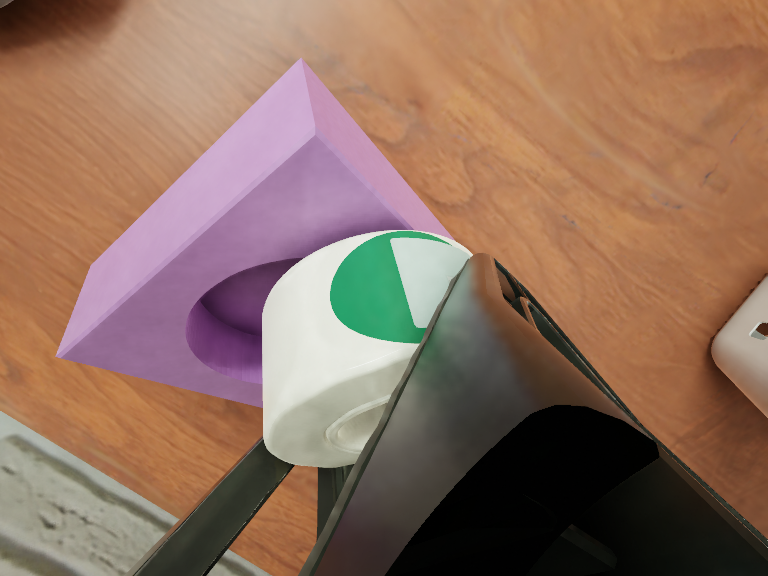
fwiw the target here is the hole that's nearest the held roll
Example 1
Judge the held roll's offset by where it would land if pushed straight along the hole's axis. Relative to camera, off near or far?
Near

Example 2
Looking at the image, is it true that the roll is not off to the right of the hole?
No
